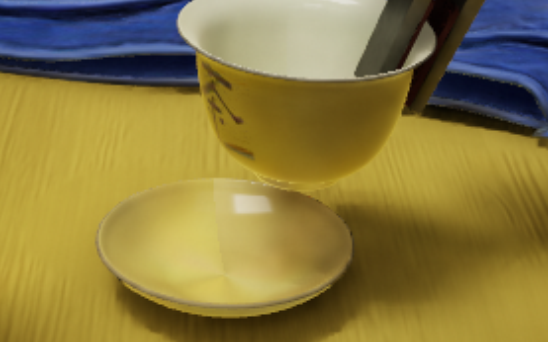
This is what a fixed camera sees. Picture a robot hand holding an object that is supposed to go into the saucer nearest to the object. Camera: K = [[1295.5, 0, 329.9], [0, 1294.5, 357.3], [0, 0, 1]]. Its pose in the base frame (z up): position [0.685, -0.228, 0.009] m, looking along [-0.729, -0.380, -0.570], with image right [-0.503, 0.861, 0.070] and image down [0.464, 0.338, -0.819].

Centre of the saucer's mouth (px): (226, 236)
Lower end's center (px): (297, 170)
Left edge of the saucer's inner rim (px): (102, 230)
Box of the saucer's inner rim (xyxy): [101, 179, 347, 302]
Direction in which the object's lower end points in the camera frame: [-0.08, 0.81, 0.58]
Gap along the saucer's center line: 24 mm
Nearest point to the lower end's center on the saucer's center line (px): (227, 180)
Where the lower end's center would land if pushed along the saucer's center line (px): (293, 225)
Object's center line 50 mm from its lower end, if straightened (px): (305, 41)
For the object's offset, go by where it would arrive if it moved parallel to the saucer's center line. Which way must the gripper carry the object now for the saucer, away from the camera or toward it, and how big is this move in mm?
Toward the camera, 11 mm.
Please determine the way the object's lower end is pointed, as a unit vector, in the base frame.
[0.00, -0.01, -1.00]
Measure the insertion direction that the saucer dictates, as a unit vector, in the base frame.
[0.00, 0.00, -1.00]
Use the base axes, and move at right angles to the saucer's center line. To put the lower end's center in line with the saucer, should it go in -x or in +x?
+x
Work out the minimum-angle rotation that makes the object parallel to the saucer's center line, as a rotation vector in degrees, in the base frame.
[1, 0, 0]
